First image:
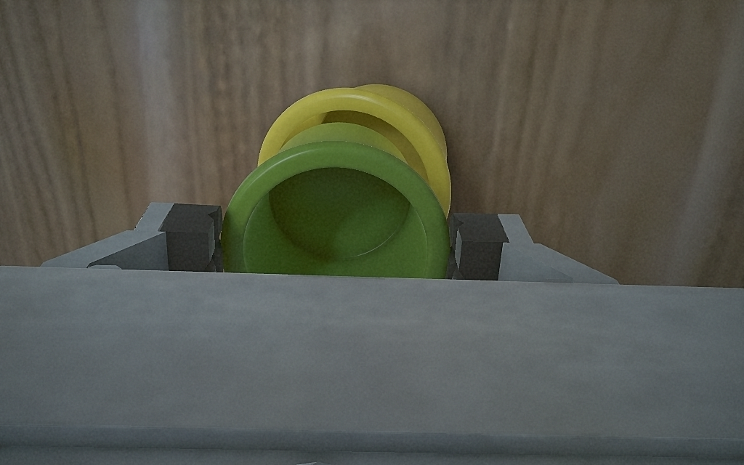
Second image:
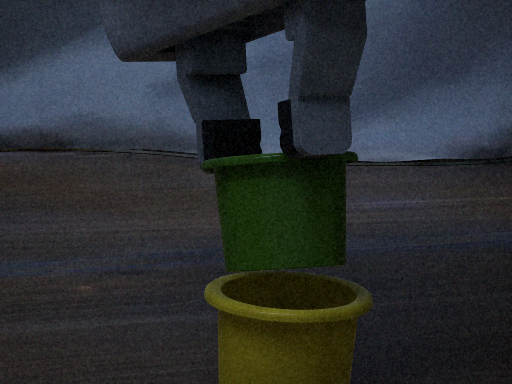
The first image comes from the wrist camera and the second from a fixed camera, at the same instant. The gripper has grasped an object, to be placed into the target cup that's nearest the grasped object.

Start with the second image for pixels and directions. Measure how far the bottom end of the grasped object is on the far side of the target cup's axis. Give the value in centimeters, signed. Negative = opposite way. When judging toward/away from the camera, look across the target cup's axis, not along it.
-0.13
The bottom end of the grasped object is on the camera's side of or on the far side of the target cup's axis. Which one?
camera's side
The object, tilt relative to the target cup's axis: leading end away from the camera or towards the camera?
towards
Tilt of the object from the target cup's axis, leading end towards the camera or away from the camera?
towards
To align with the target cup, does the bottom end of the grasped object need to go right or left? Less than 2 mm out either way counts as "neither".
neither
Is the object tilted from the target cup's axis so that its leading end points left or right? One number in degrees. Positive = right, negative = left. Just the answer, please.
6
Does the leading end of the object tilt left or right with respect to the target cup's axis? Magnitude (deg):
6 degrees right
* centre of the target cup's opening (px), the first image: (349, 190)
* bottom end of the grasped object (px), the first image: (340, 193)
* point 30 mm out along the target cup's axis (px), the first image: (315, 233)
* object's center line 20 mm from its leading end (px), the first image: (337, 224)
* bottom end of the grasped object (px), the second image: (285, 268)
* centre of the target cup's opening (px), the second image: (289, 290)
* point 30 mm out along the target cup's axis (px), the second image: (293, 200)
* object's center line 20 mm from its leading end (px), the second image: (282, 207)
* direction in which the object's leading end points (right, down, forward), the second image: [0.06, 1.00, -0.03]
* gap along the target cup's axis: 0.77 cm
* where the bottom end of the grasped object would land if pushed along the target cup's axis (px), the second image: (284, 291)
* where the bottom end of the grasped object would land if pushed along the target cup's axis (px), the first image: (348, 183)
